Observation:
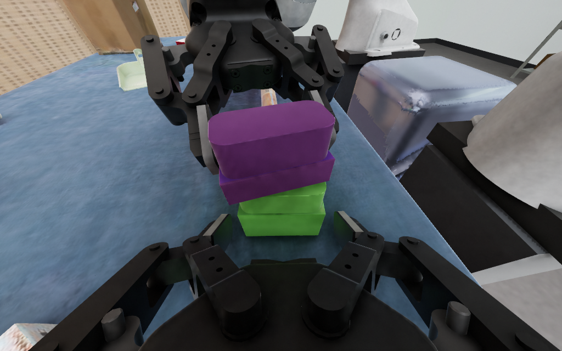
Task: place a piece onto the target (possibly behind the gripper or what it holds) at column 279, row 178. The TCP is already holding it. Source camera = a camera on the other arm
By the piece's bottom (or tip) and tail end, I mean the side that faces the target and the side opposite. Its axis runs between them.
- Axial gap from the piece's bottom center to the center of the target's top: 2.8 mm
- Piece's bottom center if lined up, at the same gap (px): (279, 175)
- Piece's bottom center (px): (275, 174)
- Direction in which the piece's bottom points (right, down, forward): [0.02, 0.68, 0.73]
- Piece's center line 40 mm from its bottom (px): (272, 120)

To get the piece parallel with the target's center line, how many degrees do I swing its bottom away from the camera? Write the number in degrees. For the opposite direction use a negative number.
1

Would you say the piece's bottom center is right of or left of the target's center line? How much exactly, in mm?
Left, 2.7 mm

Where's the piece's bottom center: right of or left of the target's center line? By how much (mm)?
Left, 2.7 mm

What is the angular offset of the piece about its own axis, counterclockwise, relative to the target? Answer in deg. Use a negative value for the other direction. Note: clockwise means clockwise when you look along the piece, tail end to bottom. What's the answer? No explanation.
16

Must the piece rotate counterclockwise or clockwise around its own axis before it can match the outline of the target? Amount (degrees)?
Clockwise, 16°
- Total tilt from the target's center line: 1°
